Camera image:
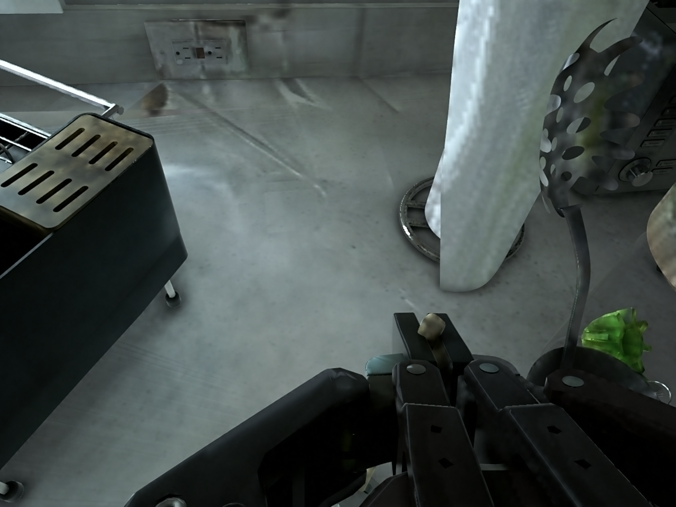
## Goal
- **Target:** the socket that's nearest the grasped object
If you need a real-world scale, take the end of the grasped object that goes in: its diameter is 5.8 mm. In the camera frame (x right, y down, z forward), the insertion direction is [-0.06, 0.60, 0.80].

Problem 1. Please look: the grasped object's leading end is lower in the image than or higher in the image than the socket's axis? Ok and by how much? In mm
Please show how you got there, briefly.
Leading end at [361, 487], socket at [367, 488]
Gap along the axis ≈ 5.9 mm
Pushed straight in, it lands at [360, 489]
Its miss has a component of 0.7 px down in the image
Scale that way ≈ 1.55 px/mm
Offset = 0.7 / 1.55 = 0.5 mm
So: lower, 0.5 mm

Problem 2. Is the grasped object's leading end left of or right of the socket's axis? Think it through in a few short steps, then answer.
Leading end at [361, 487], socket at [367, 488]
Gap along the axis ≈ 5.9 mm
Pushed straight in, it lands at [360, 489]
Its miss has a component of 7.1 px left
Scale that way ≈ 1.4 px/mm
Offset = 7.1 / 1.4 = 5.1 mm
So: left

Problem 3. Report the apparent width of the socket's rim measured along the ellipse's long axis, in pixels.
11 px

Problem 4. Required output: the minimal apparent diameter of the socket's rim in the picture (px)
10 px

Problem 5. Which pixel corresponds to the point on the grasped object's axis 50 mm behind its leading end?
[368, 470]

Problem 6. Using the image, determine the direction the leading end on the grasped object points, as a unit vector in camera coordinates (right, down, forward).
[-0.05, 0.60, 0.80]

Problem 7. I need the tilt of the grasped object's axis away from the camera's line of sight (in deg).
12°

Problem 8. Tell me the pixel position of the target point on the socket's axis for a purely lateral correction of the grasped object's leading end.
[368, 486]
